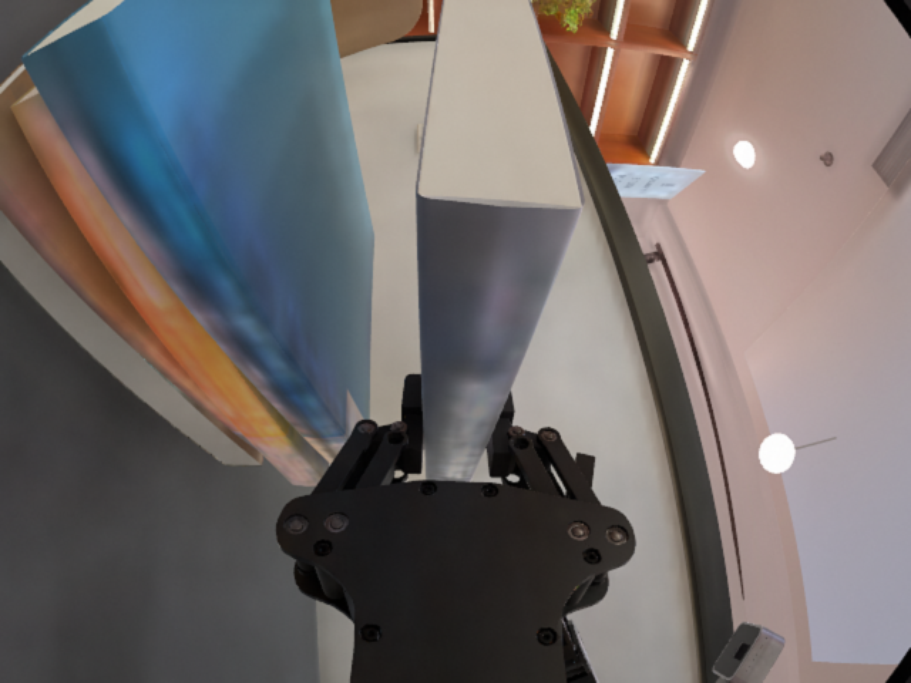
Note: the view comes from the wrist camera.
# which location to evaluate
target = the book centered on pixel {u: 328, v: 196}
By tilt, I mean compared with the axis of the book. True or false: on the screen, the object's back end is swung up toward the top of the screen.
False

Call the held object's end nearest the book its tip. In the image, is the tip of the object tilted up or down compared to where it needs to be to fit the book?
up

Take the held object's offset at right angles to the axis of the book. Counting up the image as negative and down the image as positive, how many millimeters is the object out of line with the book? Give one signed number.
+26.6 mm
